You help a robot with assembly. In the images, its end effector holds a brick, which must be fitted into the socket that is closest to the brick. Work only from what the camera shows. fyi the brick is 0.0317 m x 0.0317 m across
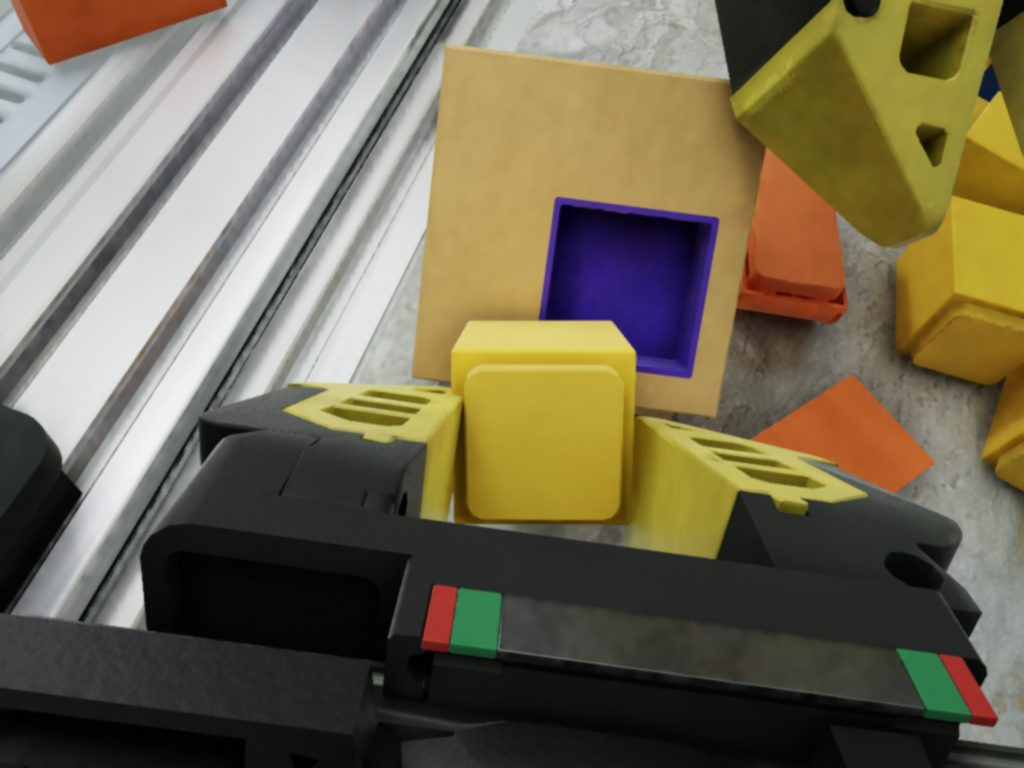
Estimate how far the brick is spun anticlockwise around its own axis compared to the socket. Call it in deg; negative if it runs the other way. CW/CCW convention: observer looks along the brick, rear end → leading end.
7.3
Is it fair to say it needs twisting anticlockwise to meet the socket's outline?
No
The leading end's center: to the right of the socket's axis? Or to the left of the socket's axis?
Left
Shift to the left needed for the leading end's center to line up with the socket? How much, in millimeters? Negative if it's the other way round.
-18.3
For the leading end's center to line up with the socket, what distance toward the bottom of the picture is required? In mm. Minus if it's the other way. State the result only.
-22.4
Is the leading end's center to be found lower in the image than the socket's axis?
Yes
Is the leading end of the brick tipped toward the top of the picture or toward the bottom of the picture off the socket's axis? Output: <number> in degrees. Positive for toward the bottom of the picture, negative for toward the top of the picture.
-0.1
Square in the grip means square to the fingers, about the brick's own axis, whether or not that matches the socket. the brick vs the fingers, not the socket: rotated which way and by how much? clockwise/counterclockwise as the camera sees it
counterclockwise, 8.3°
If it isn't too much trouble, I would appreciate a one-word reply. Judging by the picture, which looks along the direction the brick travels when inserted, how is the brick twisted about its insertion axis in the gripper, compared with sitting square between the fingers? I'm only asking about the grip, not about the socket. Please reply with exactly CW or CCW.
CCW
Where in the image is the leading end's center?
x=540, y=391
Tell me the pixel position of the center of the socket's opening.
x=624, y=289
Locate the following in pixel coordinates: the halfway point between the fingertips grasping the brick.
x=543, y=430
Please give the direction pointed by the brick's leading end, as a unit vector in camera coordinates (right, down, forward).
[0.02, -0.21, 0.98]
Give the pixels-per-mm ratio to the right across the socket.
4.6
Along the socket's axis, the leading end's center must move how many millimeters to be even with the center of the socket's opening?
Hard to tell from nearly end-on: roughly 0 to 17 mm. A look from the side would help.
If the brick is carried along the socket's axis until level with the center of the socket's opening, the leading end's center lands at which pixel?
x=540, y=389
